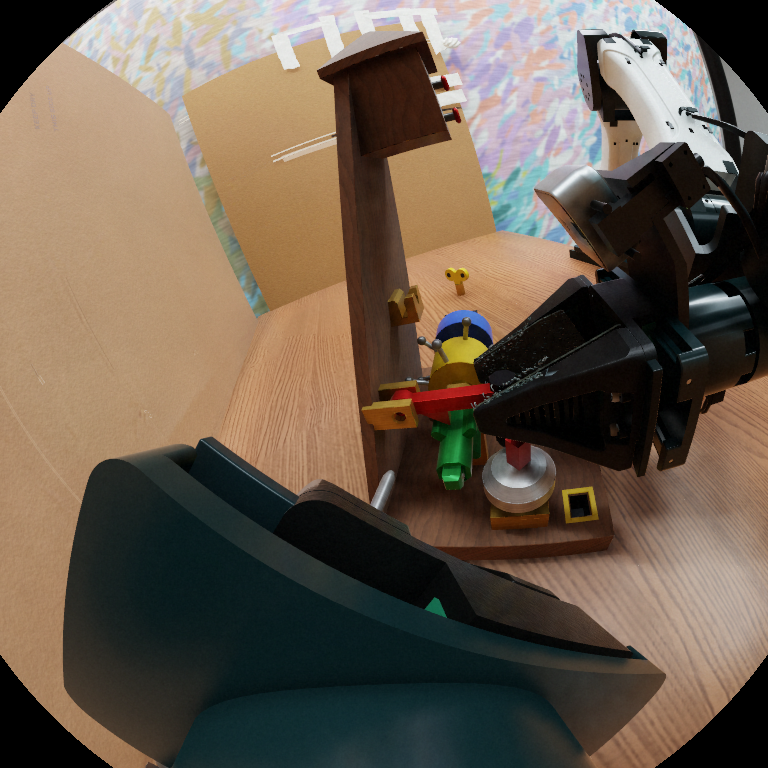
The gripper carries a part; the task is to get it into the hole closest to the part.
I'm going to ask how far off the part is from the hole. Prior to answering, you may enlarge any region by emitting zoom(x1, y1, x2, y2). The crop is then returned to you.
zoom(320, 380, 490, 550)
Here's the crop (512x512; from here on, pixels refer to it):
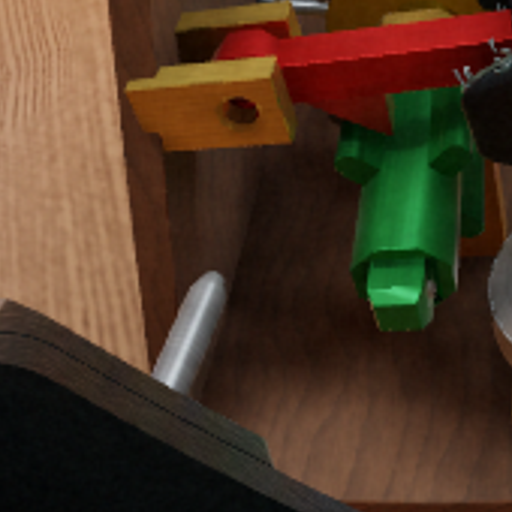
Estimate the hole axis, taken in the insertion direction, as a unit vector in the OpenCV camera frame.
[0.23, -0.60, 0.77]
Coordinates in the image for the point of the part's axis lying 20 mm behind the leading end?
[172, 378]
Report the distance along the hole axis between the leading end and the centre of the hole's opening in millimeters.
33 mm
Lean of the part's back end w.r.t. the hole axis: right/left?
left
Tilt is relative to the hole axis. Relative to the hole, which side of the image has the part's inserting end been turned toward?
Right
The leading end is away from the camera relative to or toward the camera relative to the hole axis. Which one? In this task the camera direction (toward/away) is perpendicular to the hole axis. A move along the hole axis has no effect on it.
away
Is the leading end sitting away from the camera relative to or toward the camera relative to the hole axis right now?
away
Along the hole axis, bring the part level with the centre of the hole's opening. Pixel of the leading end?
[254, 132]
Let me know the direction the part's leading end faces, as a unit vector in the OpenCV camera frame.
[0.33, -0.57, 0.75]
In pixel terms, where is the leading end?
[215, 276]
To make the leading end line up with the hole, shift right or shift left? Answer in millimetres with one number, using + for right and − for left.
-3
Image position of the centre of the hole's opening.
[239, 114]
